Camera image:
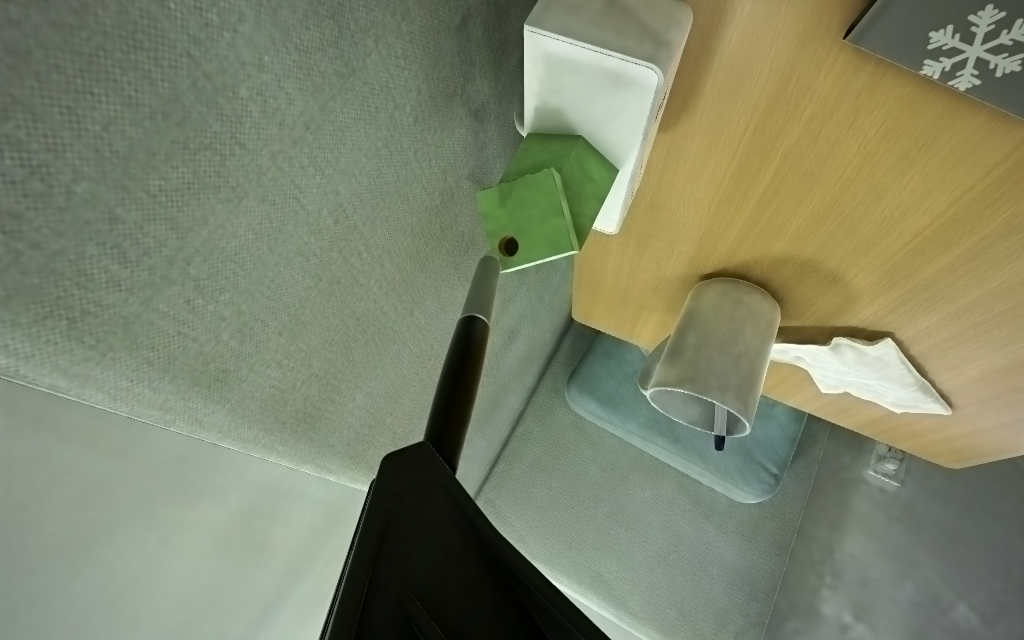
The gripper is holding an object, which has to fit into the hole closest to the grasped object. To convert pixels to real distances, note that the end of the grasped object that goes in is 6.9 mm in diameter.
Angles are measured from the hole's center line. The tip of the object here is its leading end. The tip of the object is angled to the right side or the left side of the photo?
It is angled to the left side.
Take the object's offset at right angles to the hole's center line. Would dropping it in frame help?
No
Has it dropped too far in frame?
Yes
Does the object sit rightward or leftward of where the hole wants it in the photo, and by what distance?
Leftward, 2.6 mm
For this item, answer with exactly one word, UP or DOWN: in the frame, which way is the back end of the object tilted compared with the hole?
DOWN
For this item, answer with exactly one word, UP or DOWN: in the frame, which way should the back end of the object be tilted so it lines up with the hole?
UP
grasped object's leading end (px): (494, 248)
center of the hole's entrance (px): (508, 246)
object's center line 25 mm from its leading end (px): (487, 272)
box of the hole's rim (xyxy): [498, 236, 518, 256]
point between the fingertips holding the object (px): (396, 462)
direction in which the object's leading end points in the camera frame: [0.08, -0.53, 0.84]
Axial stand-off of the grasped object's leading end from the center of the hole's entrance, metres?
Can't tell exactly from nearly end-on: roughly 0.0000 to 0.0220 m. A look from the side would settle it.
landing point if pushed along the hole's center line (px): (503, 248)
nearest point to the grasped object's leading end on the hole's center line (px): (499, 245)
